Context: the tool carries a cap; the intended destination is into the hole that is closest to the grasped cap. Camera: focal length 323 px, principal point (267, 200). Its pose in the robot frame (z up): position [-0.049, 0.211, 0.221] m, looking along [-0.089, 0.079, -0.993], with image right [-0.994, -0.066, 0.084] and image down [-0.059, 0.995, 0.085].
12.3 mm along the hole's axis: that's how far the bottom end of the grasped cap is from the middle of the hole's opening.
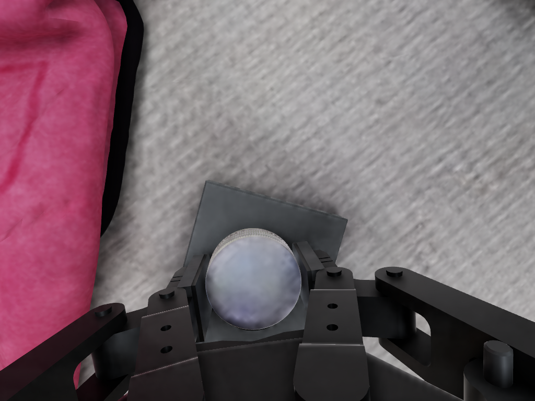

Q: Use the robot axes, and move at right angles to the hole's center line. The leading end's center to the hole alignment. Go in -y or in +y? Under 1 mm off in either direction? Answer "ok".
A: +y
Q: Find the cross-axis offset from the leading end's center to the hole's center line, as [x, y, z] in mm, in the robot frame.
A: [-2.0, 14.1, 0.0]
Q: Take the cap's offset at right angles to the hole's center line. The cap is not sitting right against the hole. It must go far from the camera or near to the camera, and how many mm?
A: Far from the camera, by 14.2 mm.
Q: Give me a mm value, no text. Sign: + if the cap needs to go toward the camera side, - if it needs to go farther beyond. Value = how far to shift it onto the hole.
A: -14.2
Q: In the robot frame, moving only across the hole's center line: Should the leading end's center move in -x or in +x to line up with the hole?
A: -x
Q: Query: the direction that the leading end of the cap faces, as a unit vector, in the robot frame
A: [-0.02, 0.01, -1.00]
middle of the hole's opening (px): (254, 291)
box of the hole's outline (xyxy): [212, 251, 294, 330]
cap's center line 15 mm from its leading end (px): (253, 281)
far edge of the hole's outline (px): (258, 330)
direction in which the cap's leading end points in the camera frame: [-0.07, -0.07, 0.99]
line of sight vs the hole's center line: 20.7°
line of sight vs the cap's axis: 16.6°
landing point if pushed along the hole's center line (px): (251, 263)
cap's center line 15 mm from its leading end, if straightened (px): (254, 282)
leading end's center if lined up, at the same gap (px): (255, 301)
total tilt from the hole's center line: 1.1°
